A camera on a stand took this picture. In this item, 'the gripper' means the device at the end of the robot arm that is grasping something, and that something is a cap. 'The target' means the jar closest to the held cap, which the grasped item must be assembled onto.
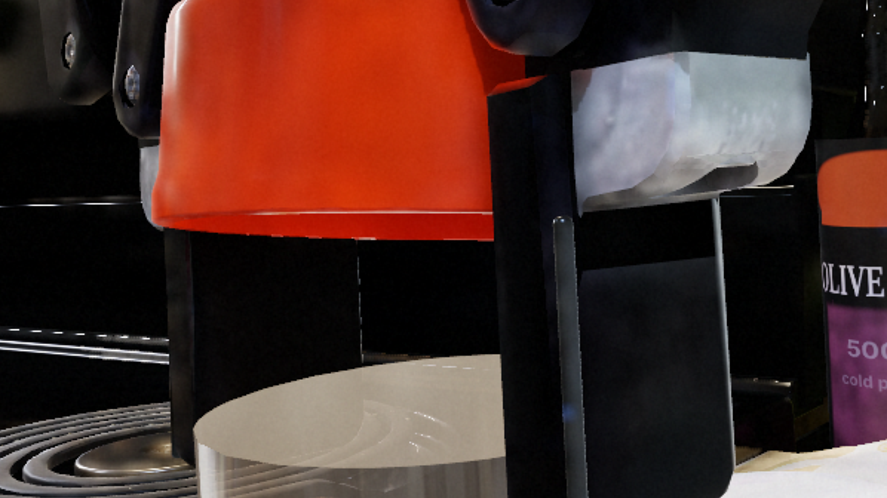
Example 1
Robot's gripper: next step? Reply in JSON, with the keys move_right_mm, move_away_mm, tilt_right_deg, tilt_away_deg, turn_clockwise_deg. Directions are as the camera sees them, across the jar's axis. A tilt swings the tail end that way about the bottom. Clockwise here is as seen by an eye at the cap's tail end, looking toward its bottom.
{"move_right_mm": -0.4, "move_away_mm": 0.6, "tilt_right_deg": -4, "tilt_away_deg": -7, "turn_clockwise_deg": 0}
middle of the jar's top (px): [447, 397]
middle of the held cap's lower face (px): [442, 230]
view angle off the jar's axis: 79 degrees
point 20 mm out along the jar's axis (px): [437, 208]
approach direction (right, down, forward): [0.05, 1.00, 0.01]
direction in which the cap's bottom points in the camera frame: [0.00, 0.99, -0.11]
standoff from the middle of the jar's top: 17.6 mm
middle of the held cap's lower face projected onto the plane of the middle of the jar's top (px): [451, 398]
